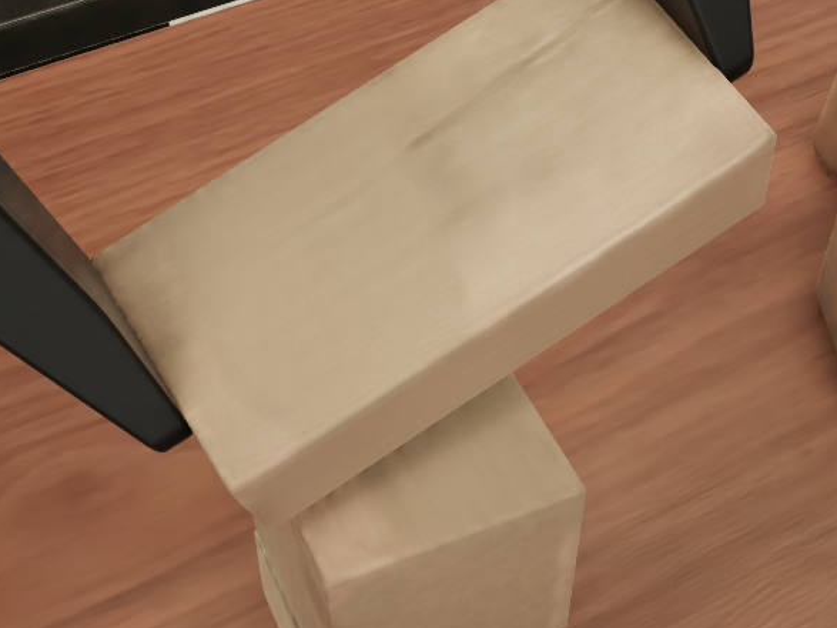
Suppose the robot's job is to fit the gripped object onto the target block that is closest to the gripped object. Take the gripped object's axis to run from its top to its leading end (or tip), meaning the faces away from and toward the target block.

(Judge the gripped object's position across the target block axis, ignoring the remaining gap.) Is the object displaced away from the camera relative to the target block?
Yes

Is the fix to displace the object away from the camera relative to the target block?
No

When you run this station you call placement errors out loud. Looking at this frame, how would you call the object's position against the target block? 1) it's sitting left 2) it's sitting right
2

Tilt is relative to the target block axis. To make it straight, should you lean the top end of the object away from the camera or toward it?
away

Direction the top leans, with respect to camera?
Toward the camera.

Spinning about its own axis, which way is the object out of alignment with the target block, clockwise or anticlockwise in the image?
It's out anticlockwise.

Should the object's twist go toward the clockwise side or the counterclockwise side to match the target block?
clockwise

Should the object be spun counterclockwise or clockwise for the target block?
Clockwise

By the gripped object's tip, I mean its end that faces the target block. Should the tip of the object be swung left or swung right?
It should be swung left.
